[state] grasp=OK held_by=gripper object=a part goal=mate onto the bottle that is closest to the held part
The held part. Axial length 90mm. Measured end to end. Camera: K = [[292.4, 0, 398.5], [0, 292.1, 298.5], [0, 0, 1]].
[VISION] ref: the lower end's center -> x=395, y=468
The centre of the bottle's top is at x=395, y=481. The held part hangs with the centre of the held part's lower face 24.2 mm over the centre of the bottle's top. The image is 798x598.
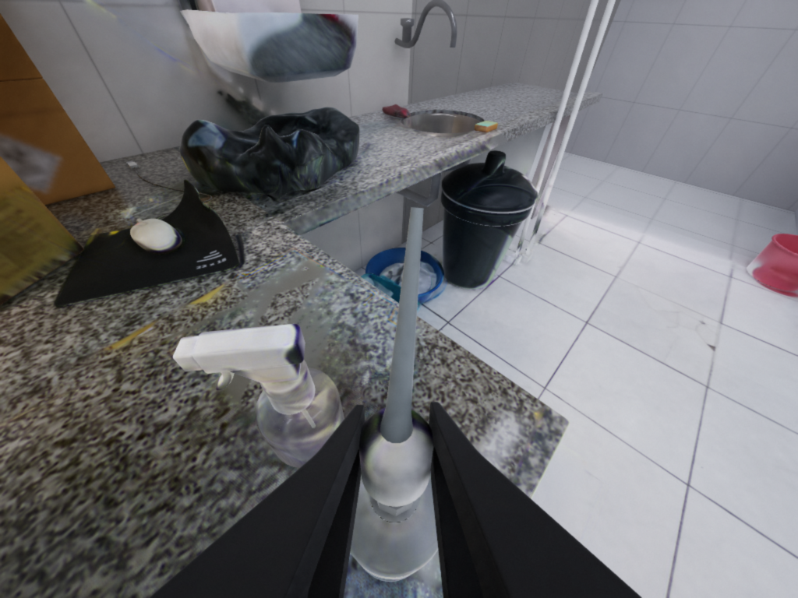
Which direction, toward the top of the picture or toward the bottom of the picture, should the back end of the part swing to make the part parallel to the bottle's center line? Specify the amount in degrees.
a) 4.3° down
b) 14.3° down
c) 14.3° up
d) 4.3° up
b
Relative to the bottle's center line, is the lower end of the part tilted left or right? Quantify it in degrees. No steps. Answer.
right, 0.8°
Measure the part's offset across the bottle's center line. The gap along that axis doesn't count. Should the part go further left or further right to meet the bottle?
right
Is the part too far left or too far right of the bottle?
left
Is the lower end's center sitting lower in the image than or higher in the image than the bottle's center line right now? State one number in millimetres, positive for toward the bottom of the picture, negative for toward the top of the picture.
1.6
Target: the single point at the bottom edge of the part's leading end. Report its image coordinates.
x=395, y=506
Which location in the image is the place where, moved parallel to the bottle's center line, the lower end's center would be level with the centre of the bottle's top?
x=394, y=485
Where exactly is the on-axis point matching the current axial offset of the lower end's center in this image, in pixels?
x=397, y=463
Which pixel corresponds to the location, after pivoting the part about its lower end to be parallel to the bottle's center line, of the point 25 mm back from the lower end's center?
x=397, y=444
